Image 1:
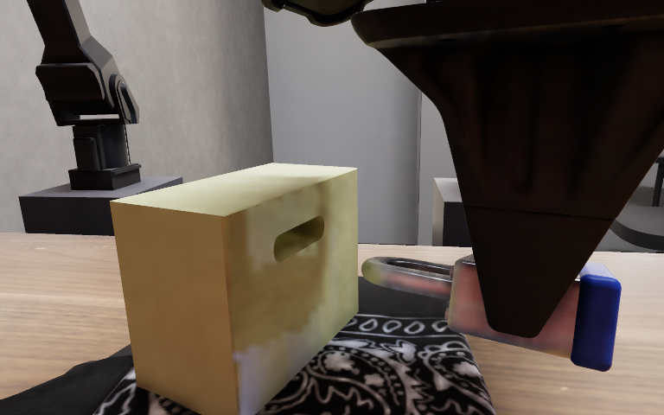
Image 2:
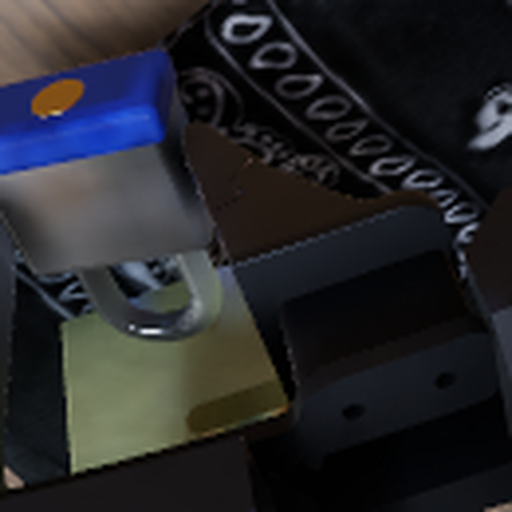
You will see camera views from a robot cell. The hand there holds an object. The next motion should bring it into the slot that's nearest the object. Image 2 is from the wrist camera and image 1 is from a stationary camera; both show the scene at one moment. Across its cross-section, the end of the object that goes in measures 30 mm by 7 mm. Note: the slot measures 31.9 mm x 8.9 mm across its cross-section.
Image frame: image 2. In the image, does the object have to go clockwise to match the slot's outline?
No.
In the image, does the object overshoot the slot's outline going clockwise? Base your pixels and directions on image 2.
Yes.
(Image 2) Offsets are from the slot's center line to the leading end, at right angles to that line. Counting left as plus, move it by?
-7.7 mm
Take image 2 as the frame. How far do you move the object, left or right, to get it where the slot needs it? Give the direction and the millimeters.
7.7 mm right
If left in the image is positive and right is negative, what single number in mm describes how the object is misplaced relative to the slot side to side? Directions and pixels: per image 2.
+7.7 mm
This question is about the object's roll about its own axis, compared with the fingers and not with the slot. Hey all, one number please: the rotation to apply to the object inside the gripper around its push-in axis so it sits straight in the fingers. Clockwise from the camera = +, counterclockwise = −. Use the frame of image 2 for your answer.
-12°
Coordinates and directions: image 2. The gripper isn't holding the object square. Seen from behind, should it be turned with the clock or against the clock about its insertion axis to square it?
It should be turned against the clock.
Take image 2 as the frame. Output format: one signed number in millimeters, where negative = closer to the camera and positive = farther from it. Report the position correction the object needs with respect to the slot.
-12.4
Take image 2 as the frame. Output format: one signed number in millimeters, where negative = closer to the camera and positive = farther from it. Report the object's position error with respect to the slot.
12.4
